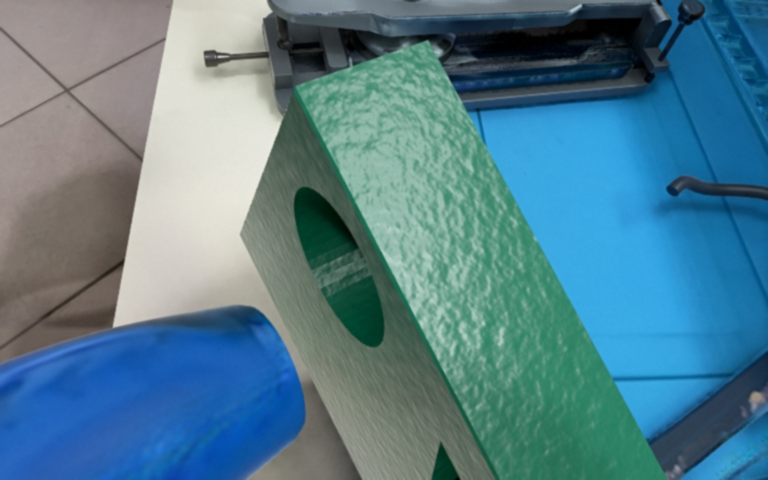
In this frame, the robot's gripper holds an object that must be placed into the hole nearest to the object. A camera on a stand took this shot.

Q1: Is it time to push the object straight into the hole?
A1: No. Tilt the object's rear end 4 degrees down in the image and 10 degrees away from the camera, pivoting on its leading end. Shift the object 13 mm up in the image and 2 mm away from the camera. Then slide it straight in.
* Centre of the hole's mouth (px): (336, 268)
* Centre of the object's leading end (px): (274, 367)
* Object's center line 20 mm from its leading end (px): (182, 409)
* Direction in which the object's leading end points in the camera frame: [0.80, -0.30, 0.53]
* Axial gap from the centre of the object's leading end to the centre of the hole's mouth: 22 mm
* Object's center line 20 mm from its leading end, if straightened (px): (183, 415)
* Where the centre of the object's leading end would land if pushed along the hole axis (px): (364, 319)
